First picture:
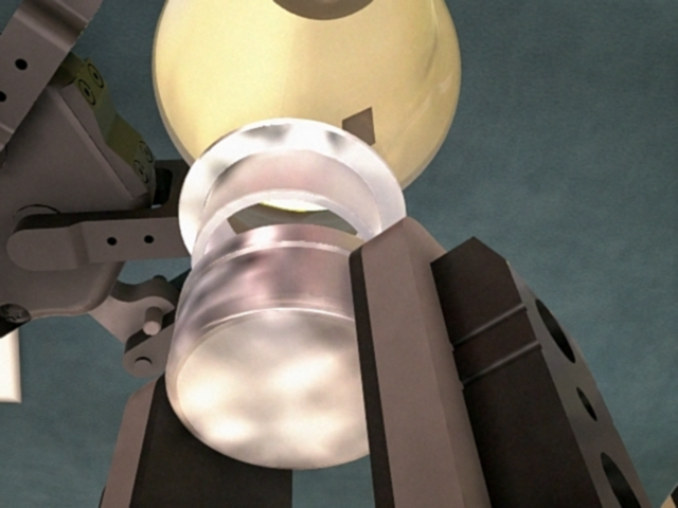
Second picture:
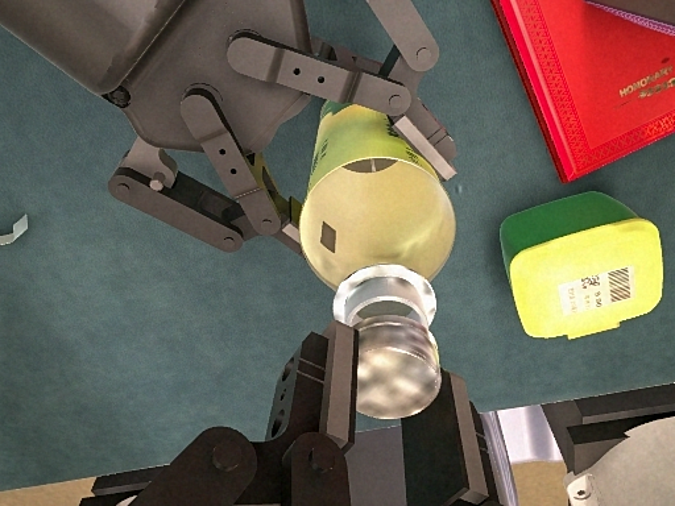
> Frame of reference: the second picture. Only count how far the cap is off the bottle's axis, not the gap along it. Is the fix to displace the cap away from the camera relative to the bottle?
No
